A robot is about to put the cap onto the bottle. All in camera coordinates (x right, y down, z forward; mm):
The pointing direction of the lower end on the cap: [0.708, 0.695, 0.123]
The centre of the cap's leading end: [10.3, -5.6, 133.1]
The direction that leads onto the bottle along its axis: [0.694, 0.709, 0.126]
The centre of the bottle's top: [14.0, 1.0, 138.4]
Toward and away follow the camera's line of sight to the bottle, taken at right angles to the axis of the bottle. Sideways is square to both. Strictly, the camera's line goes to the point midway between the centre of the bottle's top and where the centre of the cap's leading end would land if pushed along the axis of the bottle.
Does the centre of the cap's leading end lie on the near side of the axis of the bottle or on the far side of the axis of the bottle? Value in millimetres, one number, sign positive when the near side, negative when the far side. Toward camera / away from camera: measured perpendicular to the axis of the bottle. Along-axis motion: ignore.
+4.1
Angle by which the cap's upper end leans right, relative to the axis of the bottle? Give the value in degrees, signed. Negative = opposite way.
-1
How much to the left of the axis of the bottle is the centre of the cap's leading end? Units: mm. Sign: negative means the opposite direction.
-2.2
